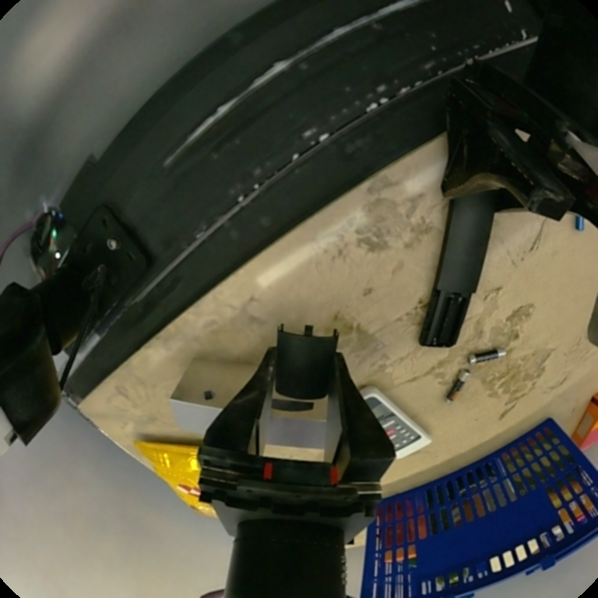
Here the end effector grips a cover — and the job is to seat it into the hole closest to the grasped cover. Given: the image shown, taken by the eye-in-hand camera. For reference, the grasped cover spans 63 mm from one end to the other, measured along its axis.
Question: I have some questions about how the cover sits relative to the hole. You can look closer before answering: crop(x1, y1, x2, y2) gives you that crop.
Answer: crop(210, 320, 380, 490)
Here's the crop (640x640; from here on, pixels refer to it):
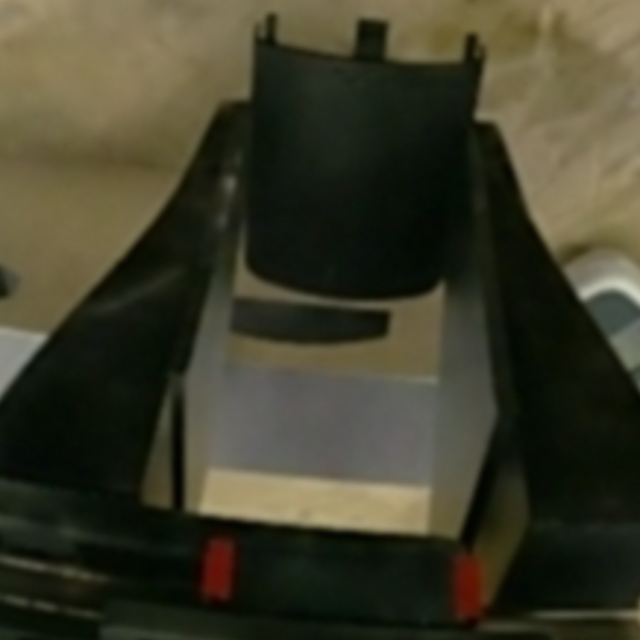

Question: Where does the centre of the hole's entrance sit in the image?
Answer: (290,322)

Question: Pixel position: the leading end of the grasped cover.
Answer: (340,289)

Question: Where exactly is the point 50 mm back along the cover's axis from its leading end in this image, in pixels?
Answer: (366,80)

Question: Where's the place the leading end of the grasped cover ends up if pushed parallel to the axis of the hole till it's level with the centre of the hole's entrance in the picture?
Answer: (334,357)

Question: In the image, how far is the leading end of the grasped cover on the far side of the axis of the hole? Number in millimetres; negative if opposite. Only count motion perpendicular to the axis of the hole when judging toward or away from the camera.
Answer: -9.1

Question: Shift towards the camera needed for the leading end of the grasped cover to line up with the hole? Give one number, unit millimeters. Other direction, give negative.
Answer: -9.1

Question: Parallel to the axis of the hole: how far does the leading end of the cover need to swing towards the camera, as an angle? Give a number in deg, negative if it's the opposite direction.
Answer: 1.0
